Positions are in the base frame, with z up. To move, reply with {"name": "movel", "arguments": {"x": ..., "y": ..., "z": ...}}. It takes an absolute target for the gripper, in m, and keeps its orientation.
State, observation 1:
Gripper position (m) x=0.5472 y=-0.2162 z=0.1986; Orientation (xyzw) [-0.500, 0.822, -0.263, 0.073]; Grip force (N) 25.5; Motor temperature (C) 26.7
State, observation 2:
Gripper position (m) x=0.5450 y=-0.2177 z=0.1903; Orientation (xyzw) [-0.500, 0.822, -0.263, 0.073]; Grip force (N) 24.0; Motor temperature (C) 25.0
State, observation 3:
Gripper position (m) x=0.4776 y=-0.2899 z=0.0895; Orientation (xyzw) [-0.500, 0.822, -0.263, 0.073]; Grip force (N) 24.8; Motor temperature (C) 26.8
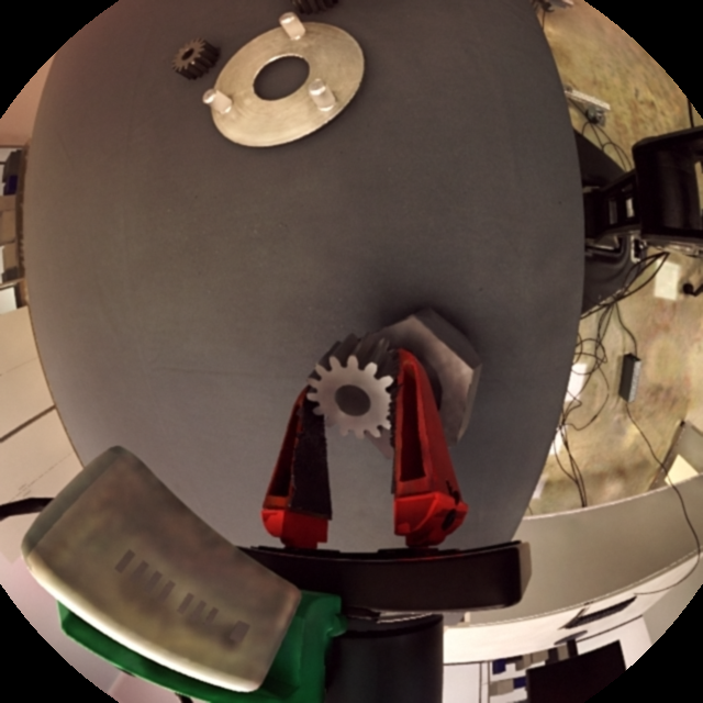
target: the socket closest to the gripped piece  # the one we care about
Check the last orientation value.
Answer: [-0.500, 0.822, -0.263, 0.073]
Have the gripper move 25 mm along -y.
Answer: {"name": "movel", "arguments": {"x": 0.4776, "y": -0.3149, "z": 0.0895}}
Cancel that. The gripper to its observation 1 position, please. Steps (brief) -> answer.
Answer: Now at x=0.4776 y=-0.2899 z=0.0895
Move by x=0.0696 y=0.0737 z=0.1091
x: 0.4776 + 0.0696 = 0.5472
y: -0.2899 + 0.0737 = -0.2162
z: 0.0895 + 0.1091 = 0.1986
=> {"name": "movel", "arguments": {"x": 0.5472, "y": -0.2162, "z": 0.1986}}
